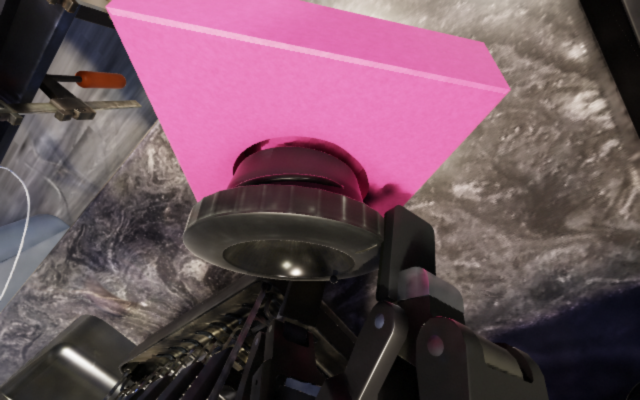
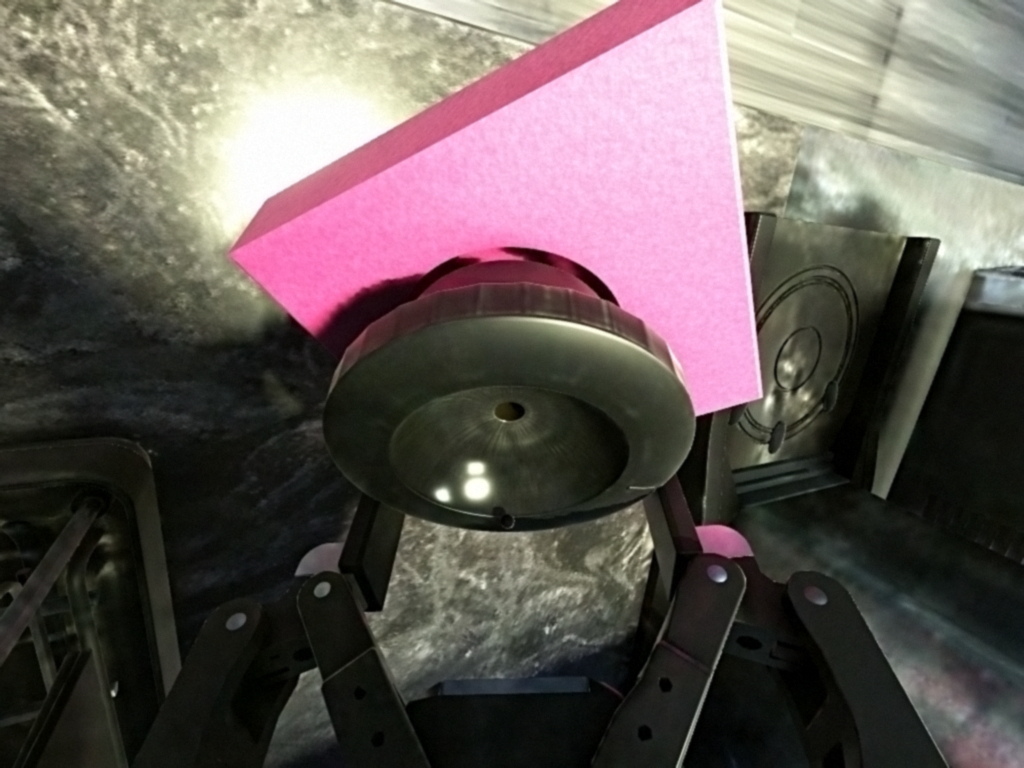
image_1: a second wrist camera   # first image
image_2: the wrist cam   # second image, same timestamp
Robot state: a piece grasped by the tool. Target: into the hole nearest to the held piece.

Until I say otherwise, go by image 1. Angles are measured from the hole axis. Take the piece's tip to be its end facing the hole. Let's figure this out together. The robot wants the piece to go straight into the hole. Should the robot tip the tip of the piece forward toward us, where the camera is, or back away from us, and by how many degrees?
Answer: Back away from us, 2 degrees.
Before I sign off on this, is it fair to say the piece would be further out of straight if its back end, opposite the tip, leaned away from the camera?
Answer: Yes
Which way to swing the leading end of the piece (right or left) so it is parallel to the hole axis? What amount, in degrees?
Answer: 0 deg
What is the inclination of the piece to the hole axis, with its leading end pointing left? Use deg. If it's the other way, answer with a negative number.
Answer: 0
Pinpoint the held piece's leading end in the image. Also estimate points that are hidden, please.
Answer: (297, 186)
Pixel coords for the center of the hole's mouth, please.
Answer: (302, 186)
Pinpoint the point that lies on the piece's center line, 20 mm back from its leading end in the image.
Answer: (294, 219)
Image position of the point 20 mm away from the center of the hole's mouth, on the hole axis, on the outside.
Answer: (299, 218)
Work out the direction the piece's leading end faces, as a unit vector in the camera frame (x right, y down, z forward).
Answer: [0.04, -0.87, 0.50]
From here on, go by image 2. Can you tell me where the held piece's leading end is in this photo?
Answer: (509, 347)
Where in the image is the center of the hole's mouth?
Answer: (507, 351)
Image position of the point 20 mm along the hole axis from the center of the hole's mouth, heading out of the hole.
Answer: (509, 399)
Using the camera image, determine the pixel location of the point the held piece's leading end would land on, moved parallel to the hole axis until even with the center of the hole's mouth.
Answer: (509, 344)
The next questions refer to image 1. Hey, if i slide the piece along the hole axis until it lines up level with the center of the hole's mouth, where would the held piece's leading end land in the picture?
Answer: (297, 183)
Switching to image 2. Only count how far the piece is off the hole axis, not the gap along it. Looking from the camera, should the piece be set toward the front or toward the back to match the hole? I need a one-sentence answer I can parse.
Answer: It should be set toward the back.
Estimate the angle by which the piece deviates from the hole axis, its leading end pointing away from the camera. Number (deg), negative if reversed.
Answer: -1
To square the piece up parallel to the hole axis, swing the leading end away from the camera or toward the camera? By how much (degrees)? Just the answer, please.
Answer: 1 deg away
